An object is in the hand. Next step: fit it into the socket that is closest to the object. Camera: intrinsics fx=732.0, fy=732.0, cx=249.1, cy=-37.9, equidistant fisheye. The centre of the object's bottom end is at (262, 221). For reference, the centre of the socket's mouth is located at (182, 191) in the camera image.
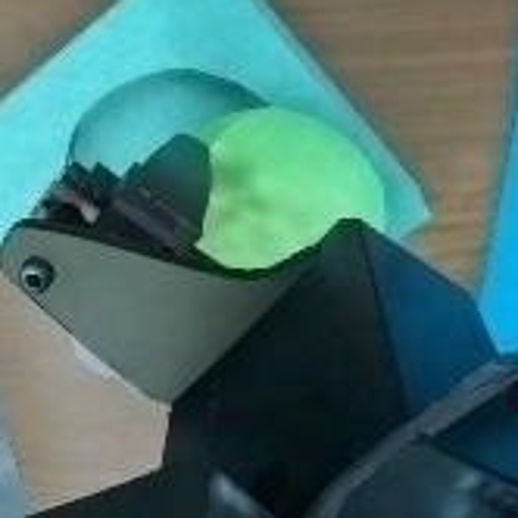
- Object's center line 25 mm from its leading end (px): (261, 267)
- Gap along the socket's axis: 2.7 mm
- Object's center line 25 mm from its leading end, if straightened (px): (260, 269)

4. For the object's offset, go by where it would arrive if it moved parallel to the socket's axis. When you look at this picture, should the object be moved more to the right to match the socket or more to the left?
left

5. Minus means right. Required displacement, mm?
21.9 mm

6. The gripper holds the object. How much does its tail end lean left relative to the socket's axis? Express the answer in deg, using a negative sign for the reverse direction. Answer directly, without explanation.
0

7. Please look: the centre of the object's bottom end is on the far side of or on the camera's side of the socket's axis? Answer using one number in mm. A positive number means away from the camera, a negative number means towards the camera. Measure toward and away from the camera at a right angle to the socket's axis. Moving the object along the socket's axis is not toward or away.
4.0

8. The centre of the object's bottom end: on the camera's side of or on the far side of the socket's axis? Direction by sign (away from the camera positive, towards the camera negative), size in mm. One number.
4.0
